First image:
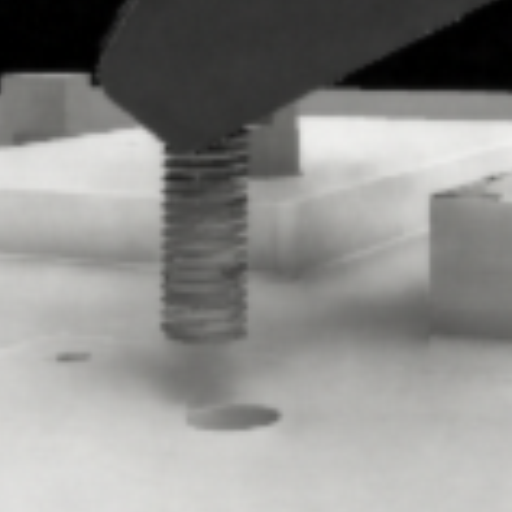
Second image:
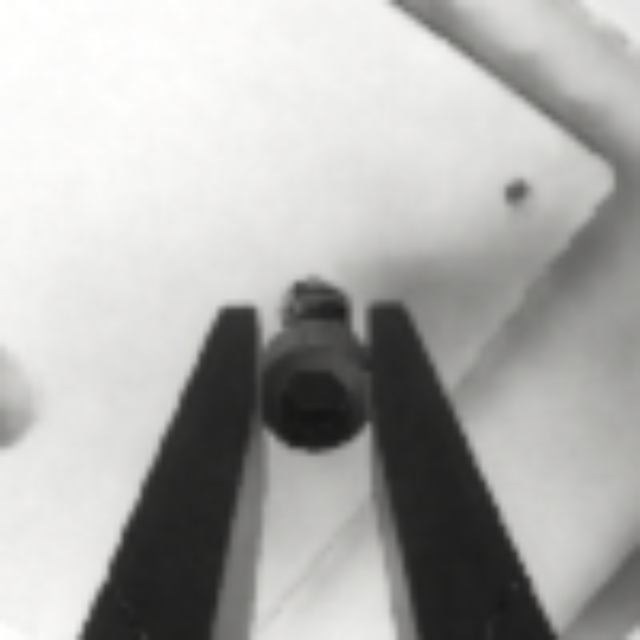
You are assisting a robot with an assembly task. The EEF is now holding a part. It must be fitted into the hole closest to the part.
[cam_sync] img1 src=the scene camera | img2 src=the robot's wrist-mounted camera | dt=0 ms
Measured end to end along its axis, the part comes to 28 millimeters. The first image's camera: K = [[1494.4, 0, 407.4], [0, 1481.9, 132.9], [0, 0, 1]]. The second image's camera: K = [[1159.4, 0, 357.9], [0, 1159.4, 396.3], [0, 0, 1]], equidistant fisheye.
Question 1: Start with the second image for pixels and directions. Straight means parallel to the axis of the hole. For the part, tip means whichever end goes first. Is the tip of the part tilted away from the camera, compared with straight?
No
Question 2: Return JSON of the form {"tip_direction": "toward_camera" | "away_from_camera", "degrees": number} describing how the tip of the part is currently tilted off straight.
{"tip_direction": "toward_camera", "degrees": 2.1}
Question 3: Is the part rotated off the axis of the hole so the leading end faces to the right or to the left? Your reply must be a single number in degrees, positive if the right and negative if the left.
1.6
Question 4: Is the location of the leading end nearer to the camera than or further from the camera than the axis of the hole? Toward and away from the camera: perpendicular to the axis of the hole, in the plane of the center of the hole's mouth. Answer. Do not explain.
nearer
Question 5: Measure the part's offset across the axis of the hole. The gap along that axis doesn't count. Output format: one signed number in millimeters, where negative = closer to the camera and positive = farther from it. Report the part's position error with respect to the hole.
-3
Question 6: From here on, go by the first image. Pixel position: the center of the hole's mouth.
(233, 416)
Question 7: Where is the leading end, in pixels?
(203, 333)
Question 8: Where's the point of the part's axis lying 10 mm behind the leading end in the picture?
(204, 229)
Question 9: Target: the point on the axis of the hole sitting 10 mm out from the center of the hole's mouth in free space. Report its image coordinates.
(230, 313)
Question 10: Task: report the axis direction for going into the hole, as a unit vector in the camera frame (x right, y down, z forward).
[0.01, 1.00, 0.10]
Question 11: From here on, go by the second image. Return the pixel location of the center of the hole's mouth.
(312, 309)
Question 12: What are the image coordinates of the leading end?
(318, 310)
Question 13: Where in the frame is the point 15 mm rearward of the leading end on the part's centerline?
(317, 353)
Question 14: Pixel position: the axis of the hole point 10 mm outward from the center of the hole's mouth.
(313, 333)
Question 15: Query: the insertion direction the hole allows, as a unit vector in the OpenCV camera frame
[-0.05, -0.37, 0.93]
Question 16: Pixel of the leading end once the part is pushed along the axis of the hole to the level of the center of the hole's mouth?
(317, 291)
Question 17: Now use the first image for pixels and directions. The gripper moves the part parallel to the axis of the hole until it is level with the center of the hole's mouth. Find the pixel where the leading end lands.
(205, 415)
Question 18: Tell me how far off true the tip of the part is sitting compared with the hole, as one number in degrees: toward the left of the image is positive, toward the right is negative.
2.2°
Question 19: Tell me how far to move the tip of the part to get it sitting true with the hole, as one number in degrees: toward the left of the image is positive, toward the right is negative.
-2.2°
